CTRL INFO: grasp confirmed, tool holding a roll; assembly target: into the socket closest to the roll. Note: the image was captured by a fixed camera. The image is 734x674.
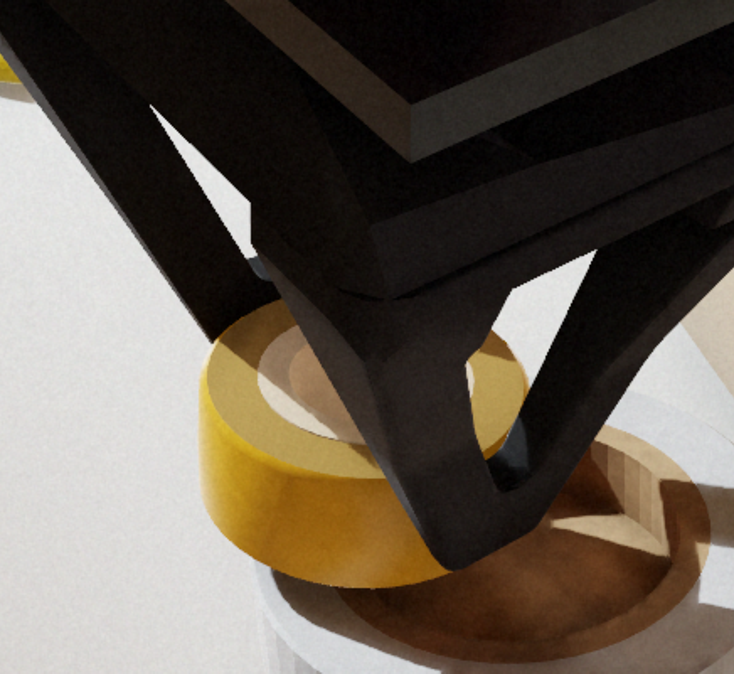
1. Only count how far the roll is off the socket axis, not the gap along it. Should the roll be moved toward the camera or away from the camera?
toward the camera

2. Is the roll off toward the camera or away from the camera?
away from the camera

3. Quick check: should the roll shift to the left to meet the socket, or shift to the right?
It should shift to the right.

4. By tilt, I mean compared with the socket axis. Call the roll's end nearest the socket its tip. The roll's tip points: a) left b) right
a

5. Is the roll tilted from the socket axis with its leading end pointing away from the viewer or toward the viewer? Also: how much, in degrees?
2° away
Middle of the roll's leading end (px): x=359, y=485
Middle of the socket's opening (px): x=514, y=528
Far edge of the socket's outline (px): x=502, y=429
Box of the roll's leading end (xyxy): [199, 389, 518, 595]
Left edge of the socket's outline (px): x=350, y=540
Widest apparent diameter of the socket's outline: 330 px
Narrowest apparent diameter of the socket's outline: 211 px
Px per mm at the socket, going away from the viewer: 4.8
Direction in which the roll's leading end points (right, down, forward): [-0.06, 0.81, 0.58]
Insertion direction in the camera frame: [0.06, 0.83, 0.56]
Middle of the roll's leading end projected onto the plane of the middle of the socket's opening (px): x=362, y=514
